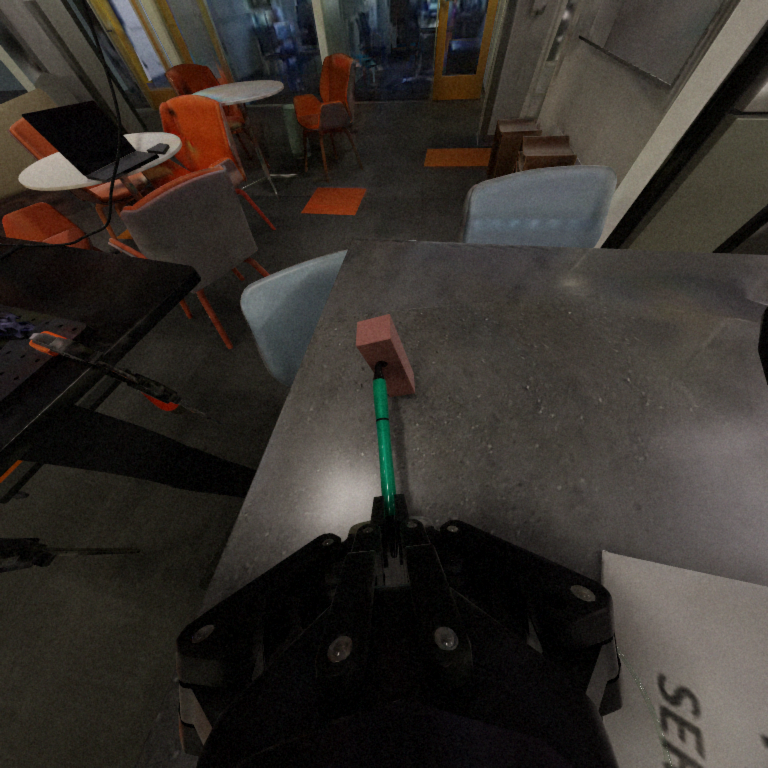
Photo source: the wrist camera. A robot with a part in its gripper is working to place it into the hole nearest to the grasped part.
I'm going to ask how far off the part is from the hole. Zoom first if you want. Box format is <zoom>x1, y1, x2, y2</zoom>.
<zoom>320, 330, 420, 430</zoom>
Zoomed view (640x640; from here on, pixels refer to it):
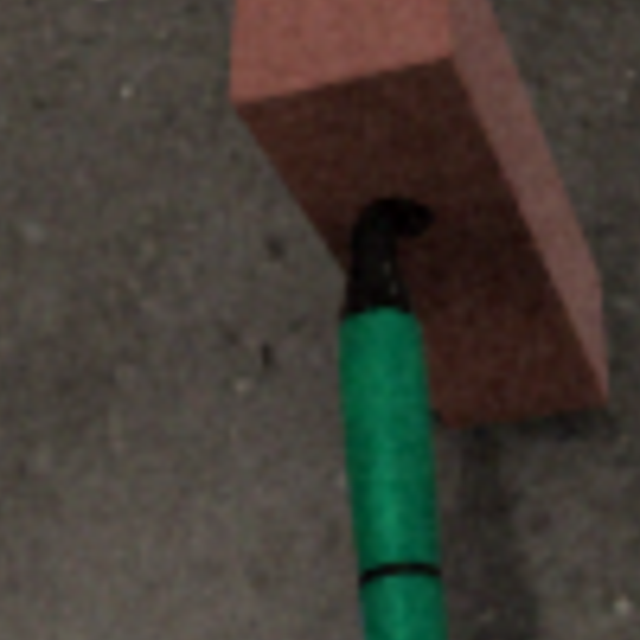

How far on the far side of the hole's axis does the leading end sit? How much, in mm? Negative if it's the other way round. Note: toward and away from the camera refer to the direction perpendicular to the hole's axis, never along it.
0.8

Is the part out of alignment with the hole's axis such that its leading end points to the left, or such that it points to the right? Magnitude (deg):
4.4 degrees left

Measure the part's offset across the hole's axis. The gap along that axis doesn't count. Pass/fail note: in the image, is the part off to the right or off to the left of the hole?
Off to the left

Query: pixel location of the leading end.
[370, 226]

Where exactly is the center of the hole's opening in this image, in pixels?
[395, 219]

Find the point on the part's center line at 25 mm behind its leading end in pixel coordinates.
[383, 379]

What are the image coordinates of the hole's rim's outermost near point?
[396, 197]

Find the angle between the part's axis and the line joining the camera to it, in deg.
55.1

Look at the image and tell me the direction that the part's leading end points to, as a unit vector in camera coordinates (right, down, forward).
[-0.08, -0.86, 0.50]

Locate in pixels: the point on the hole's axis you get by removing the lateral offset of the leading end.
[395, 223]

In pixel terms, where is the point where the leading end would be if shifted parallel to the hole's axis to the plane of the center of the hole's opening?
[370, 222]

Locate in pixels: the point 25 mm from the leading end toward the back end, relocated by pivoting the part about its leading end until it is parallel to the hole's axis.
[369, 380]
